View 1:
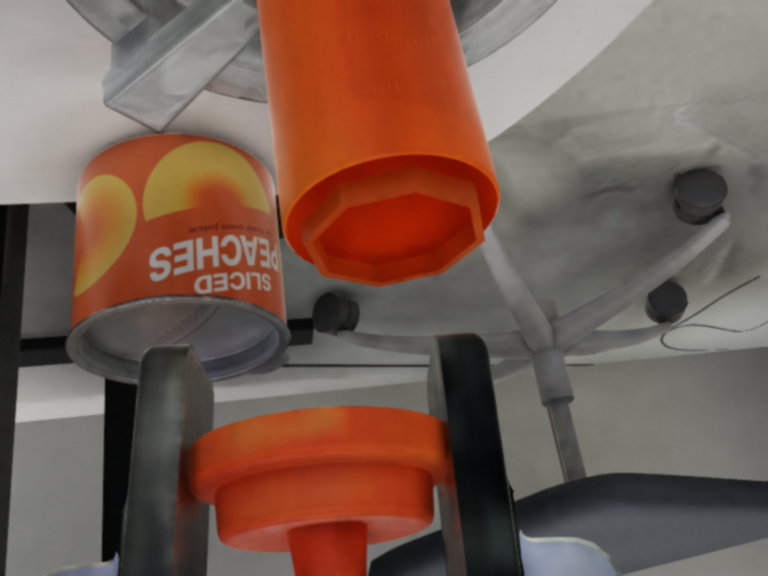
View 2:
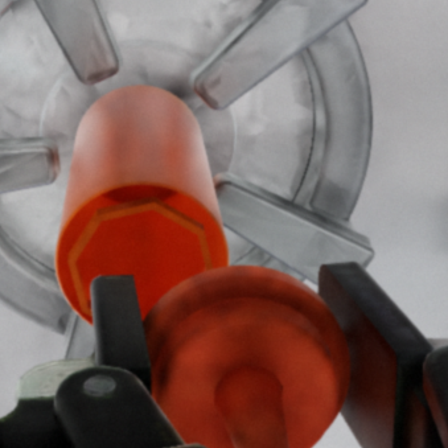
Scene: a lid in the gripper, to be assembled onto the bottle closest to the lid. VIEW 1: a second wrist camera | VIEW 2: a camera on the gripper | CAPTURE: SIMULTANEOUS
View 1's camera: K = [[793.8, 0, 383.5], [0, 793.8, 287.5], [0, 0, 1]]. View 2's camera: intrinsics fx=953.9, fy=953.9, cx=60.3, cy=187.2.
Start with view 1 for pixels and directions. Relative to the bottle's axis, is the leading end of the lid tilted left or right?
right
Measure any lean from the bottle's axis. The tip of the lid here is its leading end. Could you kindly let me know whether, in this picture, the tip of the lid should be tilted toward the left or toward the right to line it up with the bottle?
The tip should be tilted toward the left.
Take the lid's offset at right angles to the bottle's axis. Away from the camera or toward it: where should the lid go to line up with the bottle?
Away from it
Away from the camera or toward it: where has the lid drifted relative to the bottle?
Toward it
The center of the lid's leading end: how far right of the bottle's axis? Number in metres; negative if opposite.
-0.0147
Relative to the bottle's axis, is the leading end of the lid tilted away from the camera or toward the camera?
toward
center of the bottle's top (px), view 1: [396, 241]
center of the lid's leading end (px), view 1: [322, 443]
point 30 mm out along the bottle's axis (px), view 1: [426, 422]
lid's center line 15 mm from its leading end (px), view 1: [327, 558]
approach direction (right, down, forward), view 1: [-0.14, -0.88, 0.46]
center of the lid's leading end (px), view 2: [236, 361]
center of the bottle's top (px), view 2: [142, 272]
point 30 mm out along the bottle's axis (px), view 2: [146, 345]
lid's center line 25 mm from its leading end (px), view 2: [268, 442]
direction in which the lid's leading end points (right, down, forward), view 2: [0.00, -0.28, 0.96]
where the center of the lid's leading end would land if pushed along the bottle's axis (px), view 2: [217, 281]
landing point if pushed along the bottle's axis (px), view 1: [301, 244]
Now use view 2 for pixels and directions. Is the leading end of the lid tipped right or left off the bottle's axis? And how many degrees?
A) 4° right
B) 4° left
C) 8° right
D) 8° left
B
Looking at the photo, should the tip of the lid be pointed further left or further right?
It should be pointed further right.
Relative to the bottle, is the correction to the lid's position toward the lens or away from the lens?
Toward the lens
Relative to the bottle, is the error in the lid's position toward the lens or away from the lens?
Away from the lens
